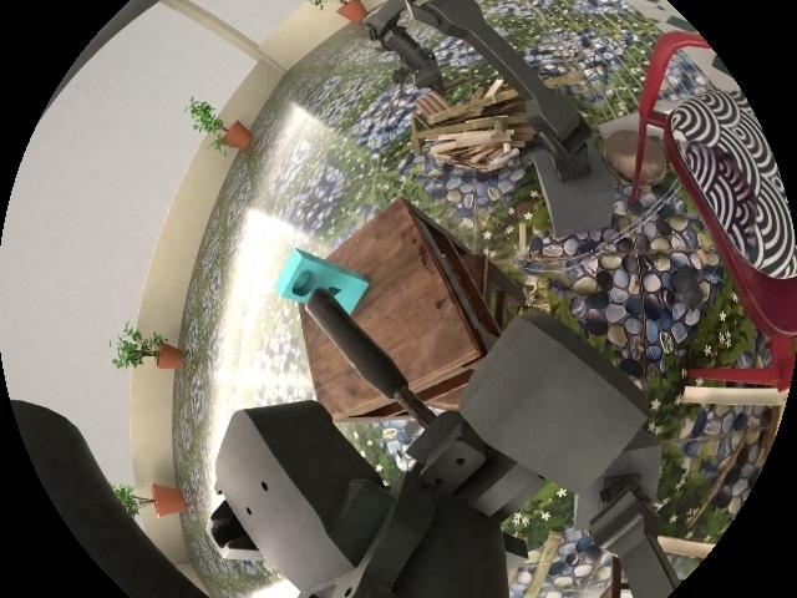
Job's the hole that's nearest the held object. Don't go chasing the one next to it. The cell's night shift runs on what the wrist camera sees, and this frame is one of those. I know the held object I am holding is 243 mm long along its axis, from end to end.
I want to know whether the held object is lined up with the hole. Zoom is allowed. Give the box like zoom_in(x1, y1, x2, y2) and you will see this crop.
zoom_in(250, 230, 410, 390)
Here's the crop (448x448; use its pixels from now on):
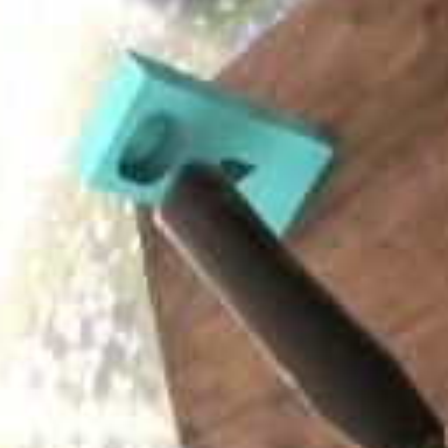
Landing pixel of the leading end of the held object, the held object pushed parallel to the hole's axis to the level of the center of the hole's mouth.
(160, 158)
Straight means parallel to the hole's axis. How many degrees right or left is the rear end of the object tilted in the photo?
2° right.
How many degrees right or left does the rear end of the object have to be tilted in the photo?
2° left.
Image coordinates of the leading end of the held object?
(186, 193)
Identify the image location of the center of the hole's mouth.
(153, 148)
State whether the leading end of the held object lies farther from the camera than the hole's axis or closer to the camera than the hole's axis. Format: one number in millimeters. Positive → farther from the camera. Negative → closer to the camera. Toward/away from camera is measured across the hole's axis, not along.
+6
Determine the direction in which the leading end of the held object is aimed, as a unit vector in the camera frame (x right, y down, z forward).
[-0.63, -0.53, 0.56]
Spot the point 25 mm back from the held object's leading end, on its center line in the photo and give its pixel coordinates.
(220, 233)
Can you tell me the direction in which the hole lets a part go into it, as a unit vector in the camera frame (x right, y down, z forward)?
[-0.61, -0.53, 0.59]
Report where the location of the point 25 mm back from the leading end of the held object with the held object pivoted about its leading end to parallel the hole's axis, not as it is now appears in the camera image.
(217, 233)
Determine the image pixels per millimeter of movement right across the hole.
2.7
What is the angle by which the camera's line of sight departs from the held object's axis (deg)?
44
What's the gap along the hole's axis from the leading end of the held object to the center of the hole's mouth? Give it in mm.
24 mm
